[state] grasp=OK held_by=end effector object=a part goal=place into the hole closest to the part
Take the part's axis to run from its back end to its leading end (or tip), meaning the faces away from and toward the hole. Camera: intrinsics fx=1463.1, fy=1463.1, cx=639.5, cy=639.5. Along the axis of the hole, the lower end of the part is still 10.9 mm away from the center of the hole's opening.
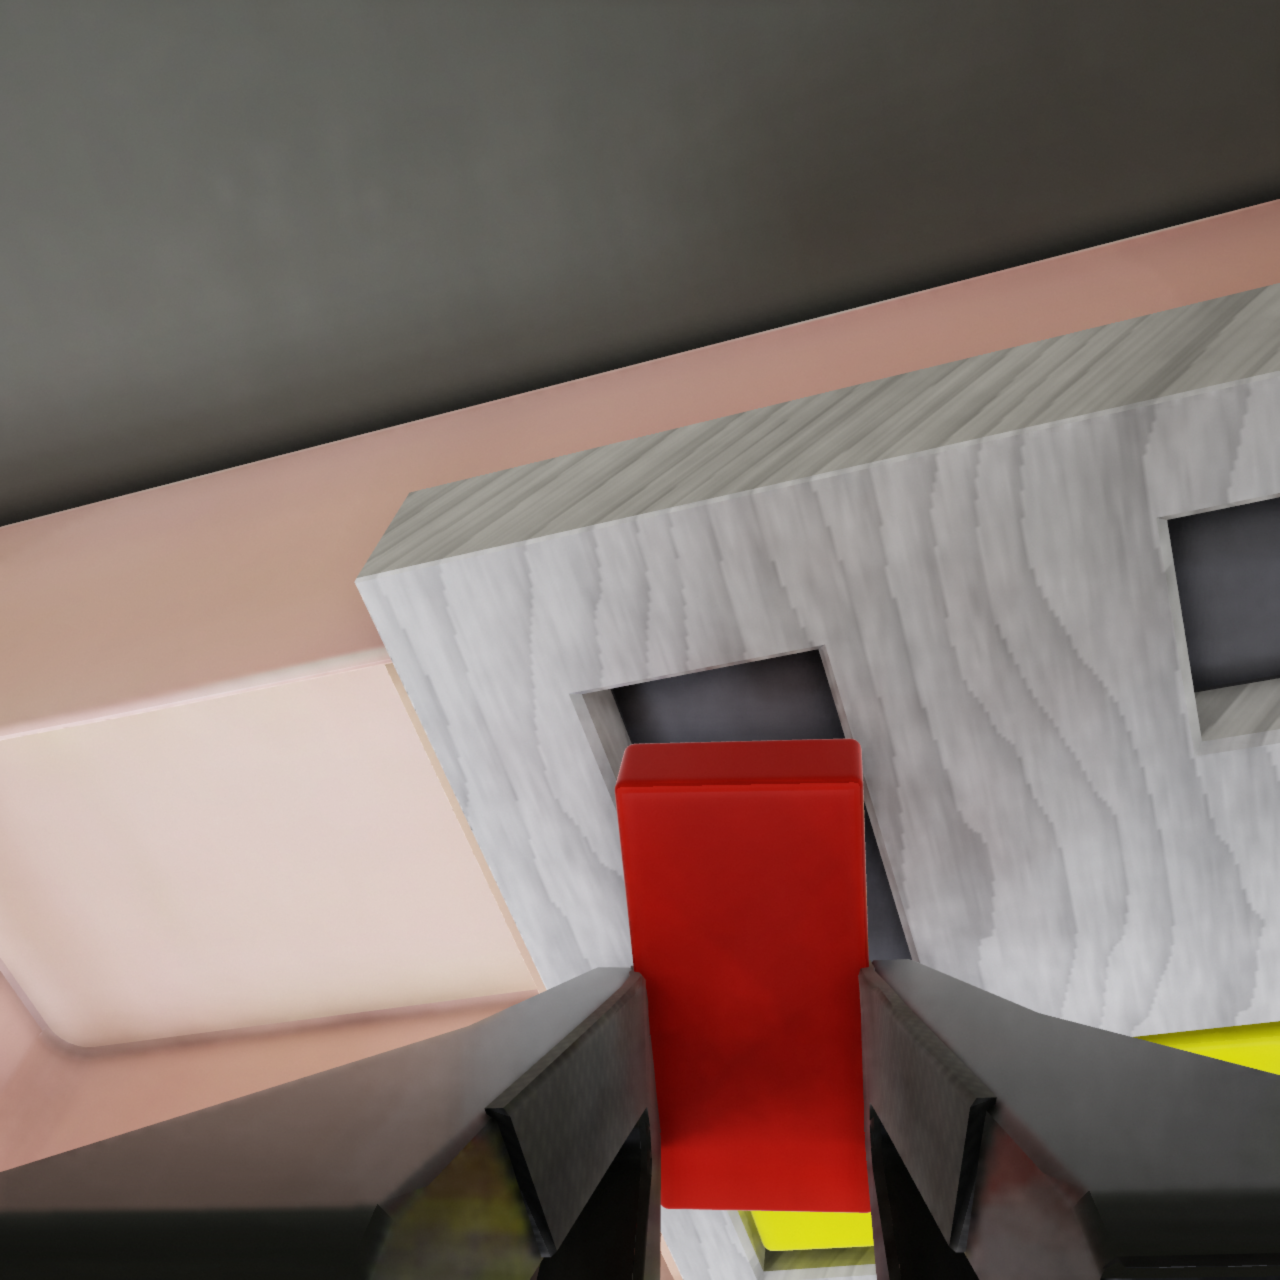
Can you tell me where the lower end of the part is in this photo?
(756, 959)
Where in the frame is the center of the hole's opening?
(766, 876)
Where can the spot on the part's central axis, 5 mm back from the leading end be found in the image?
(753, 995)
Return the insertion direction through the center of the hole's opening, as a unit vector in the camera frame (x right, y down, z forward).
[0.15, -0.53, 0.84]
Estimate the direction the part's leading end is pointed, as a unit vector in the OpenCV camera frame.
[0.11, -0.40, 0.91]
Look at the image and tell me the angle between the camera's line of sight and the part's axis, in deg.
36
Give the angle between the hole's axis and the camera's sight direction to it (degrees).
41
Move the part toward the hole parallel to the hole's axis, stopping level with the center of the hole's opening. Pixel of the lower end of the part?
(765, 875)
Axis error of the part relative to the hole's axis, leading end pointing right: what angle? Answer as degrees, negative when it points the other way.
-1
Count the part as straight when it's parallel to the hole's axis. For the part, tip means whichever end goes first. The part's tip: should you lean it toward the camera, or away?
toward
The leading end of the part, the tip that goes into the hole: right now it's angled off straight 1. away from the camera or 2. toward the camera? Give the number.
1
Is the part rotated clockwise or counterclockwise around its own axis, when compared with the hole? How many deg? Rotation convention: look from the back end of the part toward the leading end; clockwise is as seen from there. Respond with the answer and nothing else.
12° clockwise
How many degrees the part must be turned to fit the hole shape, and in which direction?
12° counterclockwise
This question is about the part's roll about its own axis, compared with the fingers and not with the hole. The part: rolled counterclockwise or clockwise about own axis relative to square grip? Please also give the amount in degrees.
0°
